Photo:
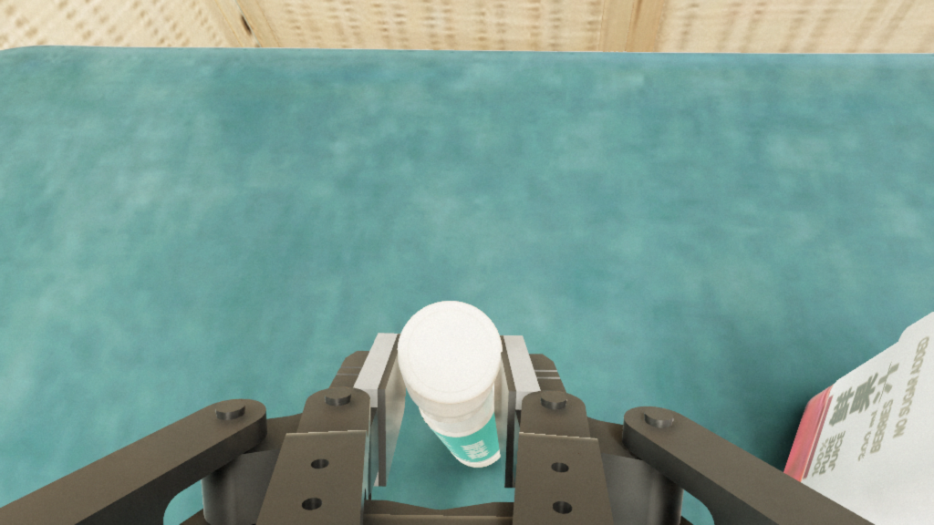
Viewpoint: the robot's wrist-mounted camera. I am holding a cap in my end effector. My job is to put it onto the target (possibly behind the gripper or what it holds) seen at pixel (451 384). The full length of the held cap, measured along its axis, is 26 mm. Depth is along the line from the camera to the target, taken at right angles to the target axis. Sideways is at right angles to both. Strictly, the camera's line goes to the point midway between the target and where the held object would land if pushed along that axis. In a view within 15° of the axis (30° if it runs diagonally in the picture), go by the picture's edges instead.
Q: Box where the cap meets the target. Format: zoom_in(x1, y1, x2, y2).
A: zoom_in(340, 290, 520, 470)
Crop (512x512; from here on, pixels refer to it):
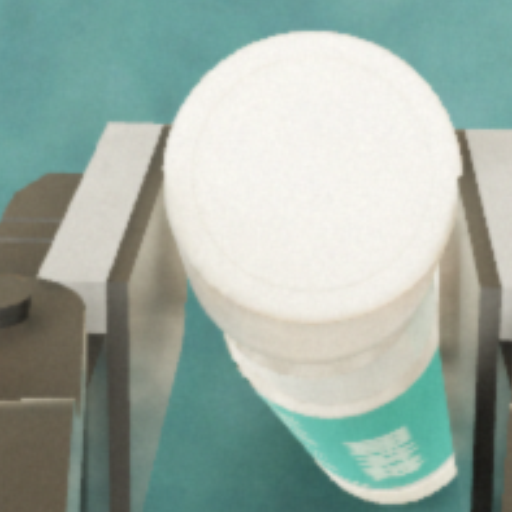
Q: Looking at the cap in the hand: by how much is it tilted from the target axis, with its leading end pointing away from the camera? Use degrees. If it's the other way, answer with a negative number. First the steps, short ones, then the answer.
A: Leading end at (311, 234)
20 mm back along its center line: (312, 187)
If it were straight, that would be at (278, 169)
The difference has a component of 29.7 px toward the camera
At about 10.84 px/mm, that's 29.7 / 10.84 = 2.7 mm
Its rear end leans asin(2.7 / 20) = 8° that way, so its leading end points away from the camera
=> 8
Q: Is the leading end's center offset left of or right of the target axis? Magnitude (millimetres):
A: right, 1.1 mm
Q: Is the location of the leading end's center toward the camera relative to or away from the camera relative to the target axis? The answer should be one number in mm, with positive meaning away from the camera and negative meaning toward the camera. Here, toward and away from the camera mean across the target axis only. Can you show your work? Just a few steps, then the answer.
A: Leading end at (311, 234), target at (315, 267)
Gap along the axis ≈ 5.0 mm
Pushed straight on, it lands at (318, 248)
Its miss has a component of 15.8 px away from the camera
Scale that way ≈ 9.62 px/mm
Offset = 15.8 / 9.62 = 1.6 mm
=> 1.6
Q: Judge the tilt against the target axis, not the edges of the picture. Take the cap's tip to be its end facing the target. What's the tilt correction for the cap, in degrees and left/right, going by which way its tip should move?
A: 5° right
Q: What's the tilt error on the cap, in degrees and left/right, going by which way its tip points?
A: 5° left
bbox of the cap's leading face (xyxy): [181, 110, 439, 365]
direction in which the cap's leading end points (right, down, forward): [-0.03, 0.38, 0.93]
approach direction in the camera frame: [0.11, 0.45, 0.89]
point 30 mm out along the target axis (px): (266, 173)
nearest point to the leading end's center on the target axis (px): (308, 253)
